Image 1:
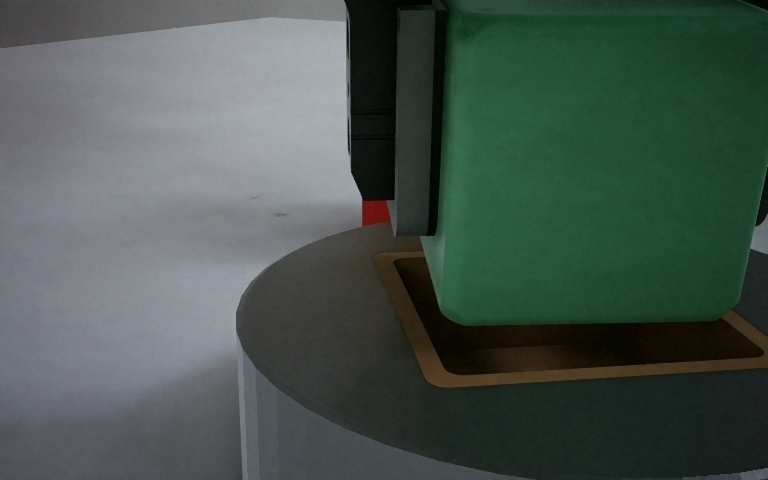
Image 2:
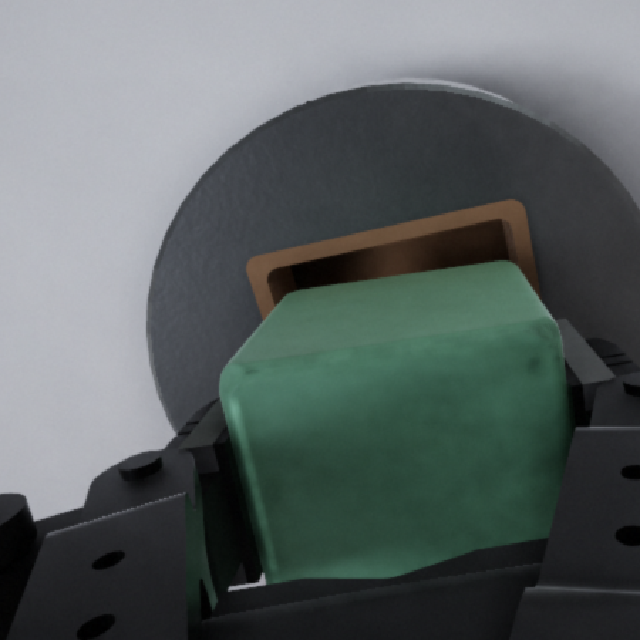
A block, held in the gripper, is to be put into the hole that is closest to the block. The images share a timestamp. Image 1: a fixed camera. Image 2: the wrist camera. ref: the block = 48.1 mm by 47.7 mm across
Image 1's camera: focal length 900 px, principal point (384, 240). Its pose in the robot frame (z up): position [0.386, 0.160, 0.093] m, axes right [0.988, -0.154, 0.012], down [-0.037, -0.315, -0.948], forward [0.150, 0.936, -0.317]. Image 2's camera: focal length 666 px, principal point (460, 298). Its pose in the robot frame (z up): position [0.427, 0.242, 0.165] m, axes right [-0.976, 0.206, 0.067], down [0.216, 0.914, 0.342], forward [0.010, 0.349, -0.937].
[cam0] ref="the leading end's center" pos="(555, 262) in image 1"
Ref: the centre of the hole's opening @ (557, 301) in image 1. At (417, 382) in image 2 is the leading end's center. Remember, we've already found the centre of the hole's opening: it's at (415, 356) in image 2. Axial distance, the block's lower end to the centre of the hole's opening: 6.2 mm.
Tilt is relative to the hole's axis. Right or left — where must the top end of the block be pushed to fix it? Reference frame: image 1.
It must be pushed to the left.
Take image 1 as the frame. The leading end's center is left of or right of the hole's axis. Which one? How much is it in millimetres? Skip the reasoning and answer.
left, 0.9 mm
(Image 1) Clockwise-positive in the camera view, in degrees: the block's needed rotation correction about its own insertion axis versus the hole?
-4°
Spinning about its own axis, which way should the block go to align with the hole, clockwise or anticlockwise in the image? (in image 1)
It should go anticlockwise.
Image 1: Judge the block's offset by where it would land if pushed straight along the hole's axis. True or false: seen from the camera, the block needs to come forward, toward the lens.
True
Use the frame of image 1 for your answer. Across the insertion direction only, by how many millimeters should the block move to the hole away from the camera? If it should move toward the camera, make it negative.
-3.2 mm
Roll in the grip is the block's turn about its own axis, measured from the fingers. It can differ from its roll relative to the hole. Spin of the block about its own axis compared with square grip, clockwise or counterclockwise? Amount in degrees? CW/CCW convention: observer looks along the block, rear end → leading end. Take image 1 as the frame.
0°
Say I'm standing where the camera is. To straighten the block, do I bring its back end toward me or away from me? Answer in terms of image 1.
Away
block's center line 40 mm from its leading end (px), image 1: (579, 40)
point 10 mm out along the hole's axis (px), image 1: (561, 248)
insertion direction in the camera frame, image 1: [-0.01, 0.95, 0.32]
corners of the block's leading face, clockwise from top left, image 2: (284, 290), (514, 257), (539, 466), (328, 498)
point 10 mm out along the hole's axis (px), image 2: (415, 376)
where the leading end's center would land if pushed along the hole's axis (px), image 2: (417, 369)
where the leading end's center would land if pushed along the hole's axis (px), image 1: (552, 294)
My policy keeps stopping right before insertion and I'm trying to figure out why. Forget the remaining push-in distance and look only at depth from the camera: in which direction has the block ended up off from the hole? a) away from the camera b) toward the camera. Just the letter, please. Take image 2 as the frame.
a
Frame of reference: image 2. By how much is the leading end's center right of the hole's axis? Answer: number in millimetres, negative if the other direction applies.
0.4
